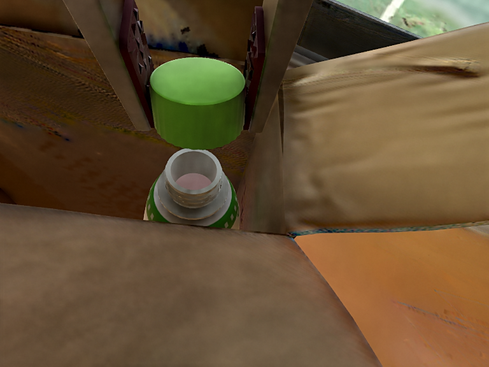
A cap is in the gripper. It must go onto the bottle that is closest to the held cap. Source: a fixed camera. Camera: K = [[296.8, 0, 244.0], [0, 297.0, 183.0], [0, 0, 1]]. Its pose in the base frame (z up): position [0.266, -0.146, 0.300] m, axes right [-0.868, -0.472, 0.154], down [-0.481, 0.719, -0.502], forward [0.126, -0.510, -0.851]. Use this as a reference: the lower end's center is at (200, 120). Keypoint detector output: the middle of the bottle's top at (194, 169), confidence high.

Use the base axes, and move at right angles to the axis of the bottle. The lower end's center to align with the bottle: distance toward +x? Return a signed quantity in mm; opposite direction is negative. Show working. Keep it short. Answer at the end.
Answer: Move to the right ≈ -1.8 mm, along [-0.85, -0.53, 0.00]
Move further from the camera ≈ 0.1 mm, along [0.53, -0.85, 0.00]
x: -1.8 × -0.85 + 0.1 × 0.53 = 1.6 mm
Final answer: +1.6
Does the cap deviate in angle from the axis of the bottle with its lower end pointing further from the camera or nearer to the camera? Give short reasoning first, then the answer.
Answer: If it were straight, the cap would be seen about 42° from end-on
It's seen about 54° from end-on
Its top leans 54 - 42 = 12° further from the camera, so its lower end points nearer to the camera
Final answer: nearer
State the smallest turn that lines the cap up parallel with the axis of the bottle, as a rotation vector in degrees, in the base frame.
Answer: [-8, -9, 0]
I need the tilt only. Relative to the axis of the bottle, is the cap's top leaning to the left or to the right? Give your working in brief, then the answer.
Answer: Lower end at (200, 120)
10 mm back along its center line: (199, 95)
If it were straight, that would be at (200, 99)
The difference has a component of 1.8 px to the left
At about 3.08 px/mm, that's 1.8 / 3.08 = 0.6 mm
Its top leans asin(0.6 / 10) = 3° that way, so its lower end points to the right
Final answer: left
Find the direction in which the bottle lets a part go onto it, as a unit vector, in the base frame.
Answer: [0.00, 0.00, -1.00]
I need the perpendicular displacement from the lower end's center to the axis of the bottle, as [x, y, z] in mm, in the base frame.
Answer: [1.6, 0.9, 0.0]
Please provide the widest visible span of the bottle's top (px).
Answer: 56 px
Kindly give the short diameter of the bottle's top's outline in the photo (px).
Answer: 46 px
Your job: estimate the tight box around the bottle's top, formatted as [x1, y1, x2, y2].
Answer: [165, 147, 221, 194]
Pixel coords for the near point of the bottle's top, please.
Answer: (193, 194)
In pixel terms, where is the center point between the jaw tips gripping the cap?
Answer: (200, 110)
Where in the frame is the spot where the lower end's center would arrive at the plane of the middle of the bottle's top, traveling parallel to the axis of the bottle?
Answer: (198, 170)
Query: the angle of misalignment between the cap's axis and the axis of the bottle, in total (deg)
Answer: 13°
